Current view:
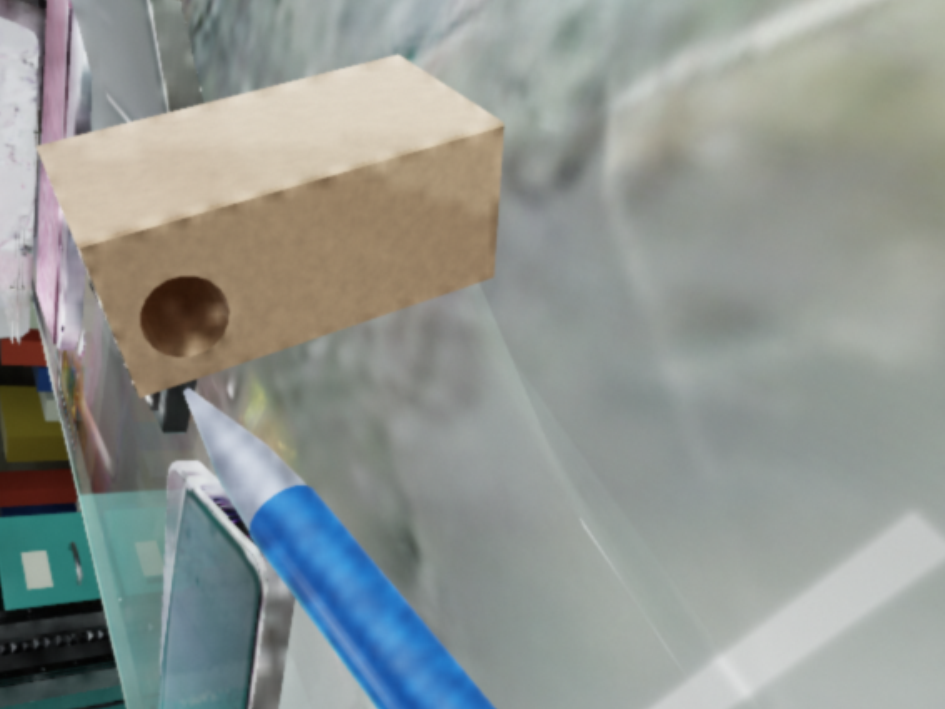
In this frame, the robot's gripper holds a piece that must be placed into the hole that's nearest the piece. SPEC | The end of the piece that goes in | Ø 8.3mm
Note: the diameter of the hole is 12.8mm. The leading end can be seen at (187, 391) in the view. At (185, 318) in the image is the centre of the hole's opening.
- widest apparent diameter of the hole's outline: 91 px
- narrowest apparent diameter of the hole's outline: 80 px
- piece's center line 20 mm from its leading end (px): (274, 502)
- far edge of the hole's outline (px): (202, 352)
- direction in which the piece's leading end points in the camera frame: [-0.58, -0.67, 0.46]
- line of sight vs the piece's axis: 46°
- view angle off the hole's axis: 33°
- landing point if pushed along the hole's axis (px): (144, 302)
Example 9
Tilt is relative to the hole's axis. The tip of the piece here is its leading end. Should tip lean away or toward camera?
away
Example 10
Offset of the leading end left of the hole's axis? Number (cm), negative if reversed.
0.4
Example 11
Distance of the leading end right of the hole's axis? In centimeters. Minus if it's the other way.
-0.4
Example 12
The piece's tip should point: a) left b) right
b
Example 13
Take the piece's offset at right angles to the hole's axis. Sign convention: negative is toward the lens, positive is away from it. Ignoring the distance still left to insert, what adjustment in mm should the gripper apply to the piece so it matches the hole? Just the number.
5
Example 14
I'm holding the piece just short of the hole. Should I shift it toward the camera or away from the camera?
I should shift it away from the camera.
